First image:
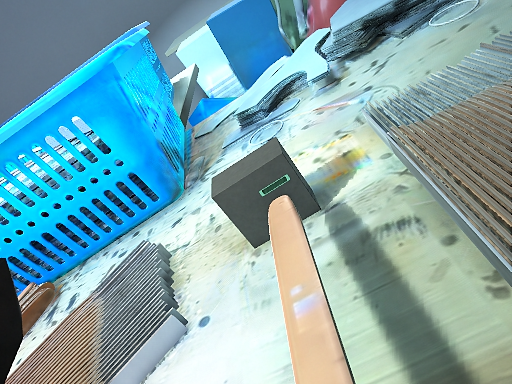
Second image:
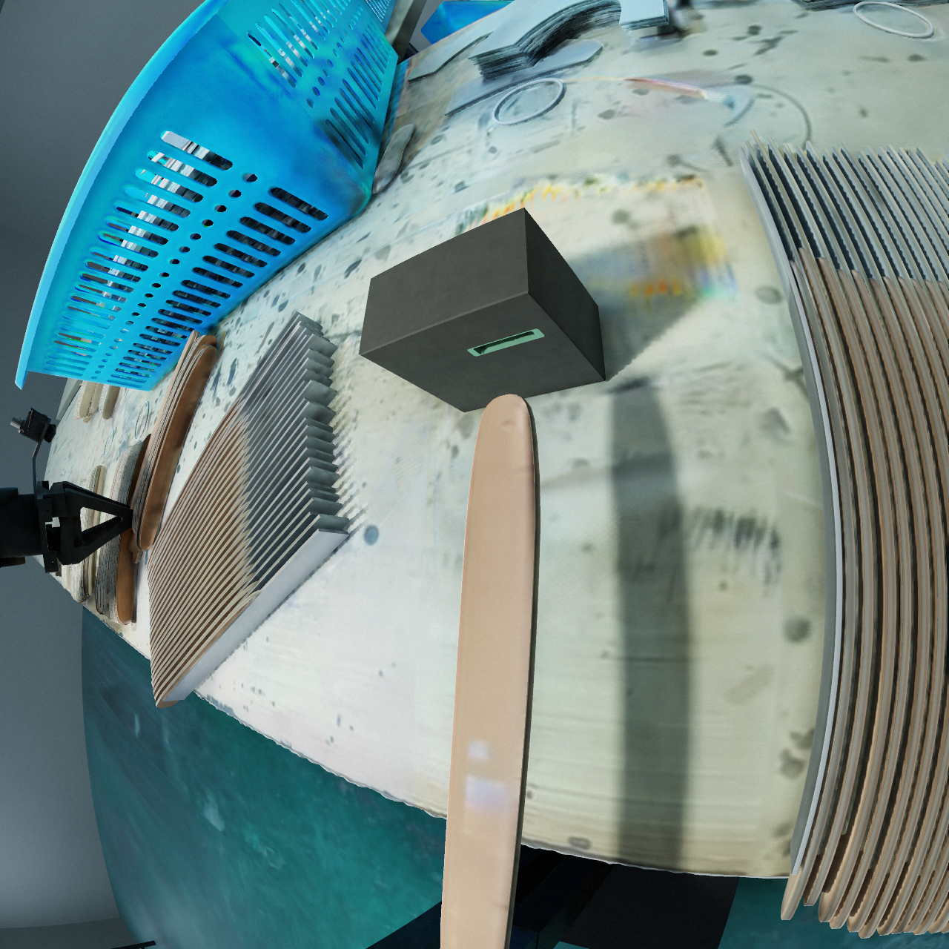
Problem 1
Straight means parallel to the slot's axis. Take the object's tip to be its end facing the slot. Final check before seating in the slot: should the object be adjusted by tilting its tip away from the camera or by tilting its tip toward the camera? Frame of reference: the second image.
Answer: It should be adjusted by tilting its tip 3° toward the camera.
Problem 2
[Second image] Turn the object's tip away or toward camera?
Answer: toward
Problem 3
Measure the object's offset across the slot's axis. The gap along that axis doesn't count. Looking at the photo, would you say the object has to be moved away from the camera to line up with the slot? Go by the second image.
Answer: No
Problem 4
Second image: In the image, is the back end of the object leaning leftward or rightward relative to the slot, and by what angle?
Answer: Leftward, 2°
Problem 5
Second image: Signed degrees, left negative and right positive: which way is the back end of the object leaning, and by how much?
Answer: -2°
